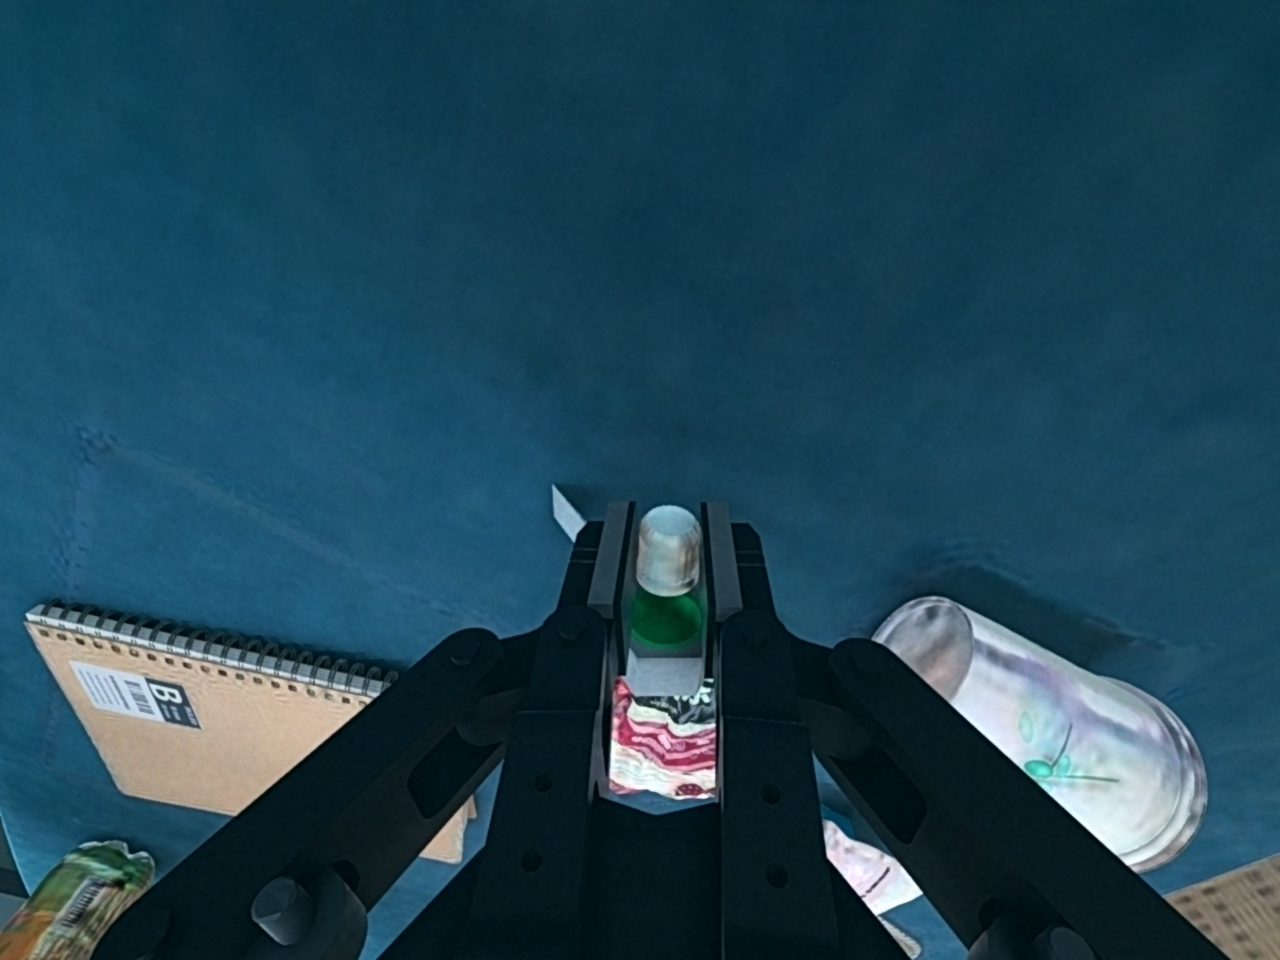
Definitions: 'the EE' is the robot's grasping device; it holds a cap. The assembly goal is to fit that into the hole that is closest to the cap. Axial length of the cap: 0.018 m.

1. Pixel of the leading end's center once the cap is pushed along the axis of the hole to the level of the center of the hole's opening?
[663, 621]
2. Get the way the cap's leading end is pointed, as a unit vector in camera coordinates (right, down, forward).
[-0.02, 0.83, 0.56]
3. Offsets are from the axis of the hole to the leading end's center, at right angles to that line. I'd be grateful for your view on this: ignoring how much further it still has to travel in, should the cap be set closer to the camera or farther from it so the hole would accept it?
farther
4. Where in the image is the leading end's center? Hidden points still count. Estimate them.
[667, 574]
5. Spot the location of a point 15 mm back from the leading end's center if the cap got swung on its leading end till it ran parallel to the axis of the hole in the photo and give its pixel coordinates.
[671, 528]
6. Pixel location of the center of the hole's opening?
[665, 615]
